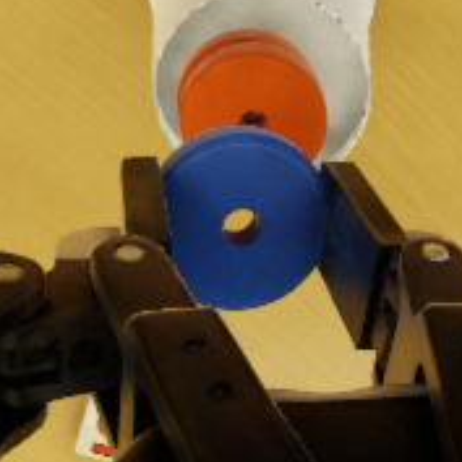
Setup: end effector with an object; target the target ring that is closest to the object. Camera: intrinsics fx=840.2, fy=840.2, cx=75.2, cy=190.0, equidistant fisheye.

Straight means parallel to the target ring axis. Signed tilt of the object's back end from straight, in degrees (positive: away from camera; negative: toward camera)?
-11°
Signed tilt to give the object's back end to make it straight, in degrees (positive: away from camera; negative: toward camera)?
+11°
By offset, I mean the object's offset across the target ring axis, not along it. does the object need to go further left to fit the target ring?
no
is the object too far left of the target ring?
yes
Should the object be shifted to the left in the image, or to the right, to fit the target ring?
It should be shifted to the right.
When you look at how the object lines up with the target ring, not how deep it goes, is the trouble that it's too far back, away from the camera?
Yes
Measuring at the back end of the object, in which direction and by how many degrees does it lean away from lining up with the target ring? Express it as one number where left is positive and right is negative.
-11°
